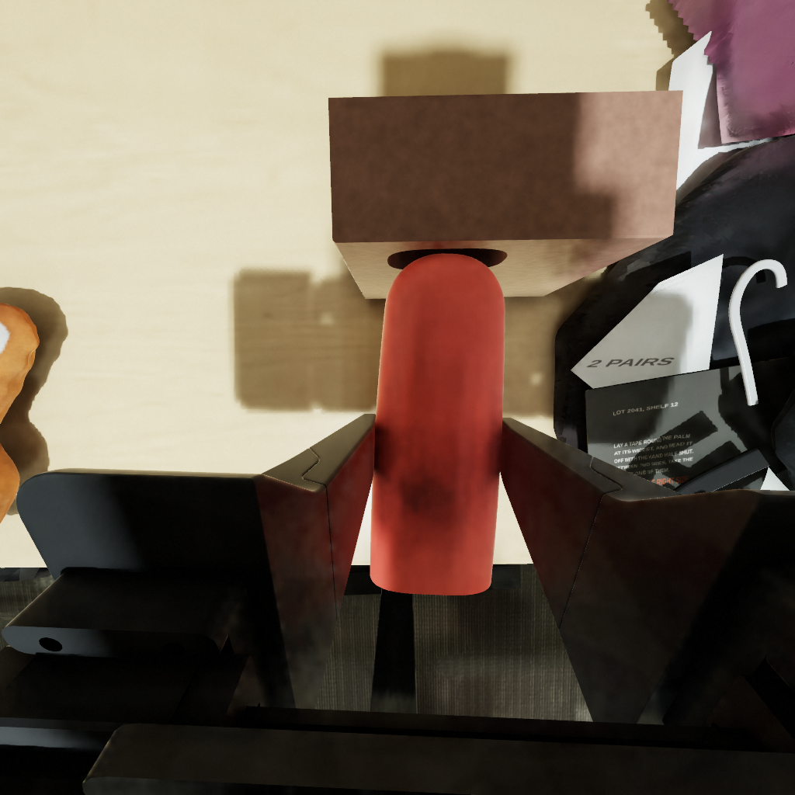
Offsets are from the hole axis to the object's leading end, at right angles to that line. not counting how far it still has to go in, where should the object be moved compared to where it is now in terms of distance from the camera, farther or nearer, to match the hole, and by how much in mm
farther, 9.7 mm

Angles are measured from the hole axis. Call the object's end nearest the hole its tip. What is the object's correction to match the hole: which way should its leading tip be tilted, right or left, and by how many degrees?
Left, 3 degrees

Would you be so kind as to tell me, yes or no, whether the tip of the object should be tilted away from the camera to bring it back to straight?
Yes

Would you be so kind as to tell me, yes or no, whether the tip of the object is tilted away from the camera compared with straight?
No
